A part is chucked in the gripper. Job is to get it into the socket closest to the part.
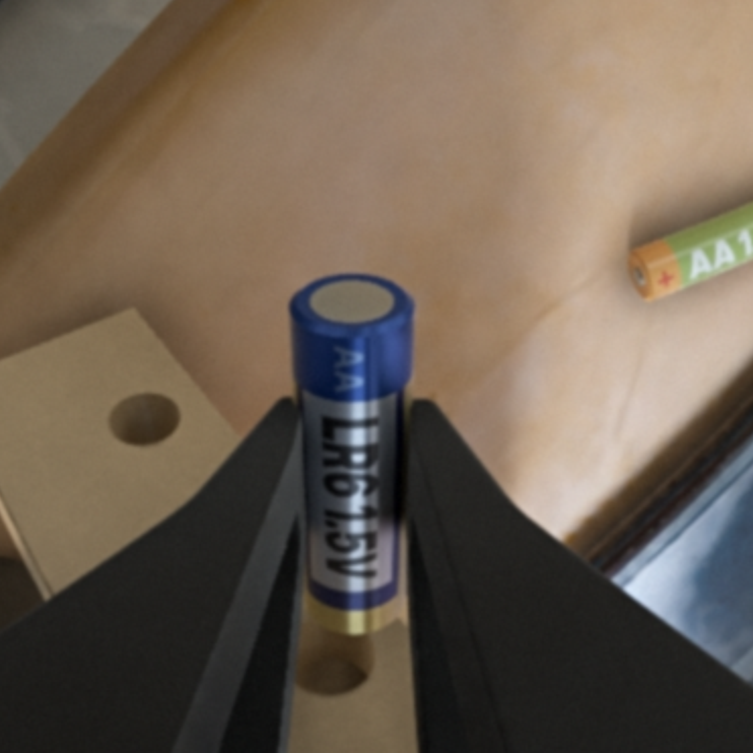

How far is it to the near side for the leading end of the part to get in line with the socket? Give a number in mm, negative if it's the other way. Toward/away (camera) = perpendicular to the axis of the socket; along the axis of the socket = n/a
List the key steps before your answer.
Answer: Leading end at (354, 602), socket at (328, 655)
Gap along the axis ≈ 19.9 mm
Pushed straight in, it lands at (354, 665)
Its miss has a component of 10.9 px to the near side
Scale that way ≈ 5.26 px/mm
Offset = 10.9 / 5.26 = 2.1 mm
Answer: -2.1
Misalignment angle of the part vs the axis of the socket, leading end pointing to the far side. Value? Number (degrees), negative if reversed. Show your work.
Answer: Leading end at (354, 602)
50 mm back along its center line: (351, 303)
If it were straight, that would be at (354, 348)
The difference has a component of 50.1 px to the far side
At about 5.94 px/mm, that's 50.1 / 5.94 = 8.4 mm
Its rear end leans asin(8.4 / 50) = 10° that way, so its leading end points to the near side
Answer: -10
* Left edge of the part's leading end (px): (303, 602)
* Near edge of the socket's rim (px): (329, 695)
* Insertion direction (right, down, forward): [0.01, 0.85, 0.53]
